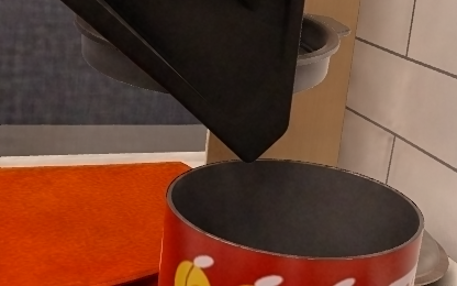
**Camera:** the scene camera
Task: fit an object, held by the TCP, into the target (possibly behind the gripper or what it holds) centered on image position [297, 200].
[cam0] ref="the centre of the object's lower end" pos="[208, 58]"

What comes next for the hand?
Tilt the object's back end 7° away from the camera, pivoting on its lower end. Shift the object 26.7 mm right and 11.7 mm toward the camera. Then guide it straight in.

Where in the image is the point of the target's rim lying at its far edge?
[294, 161]

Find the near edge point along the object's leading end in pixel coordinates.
[194, 100]

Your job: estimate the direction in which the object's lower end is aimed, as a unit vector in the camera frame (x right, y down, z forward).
[-0.14, 0.95, 0.29]

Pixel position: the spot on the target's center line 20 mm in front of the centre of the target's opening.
[308, 124]

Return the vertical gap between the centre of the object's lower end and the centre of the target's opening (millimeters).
31.3

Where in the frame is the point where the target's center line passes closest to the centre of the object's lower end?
[314, 80]

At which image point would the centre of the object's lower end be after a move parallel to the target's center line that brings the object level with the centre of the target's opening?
[196, 174]
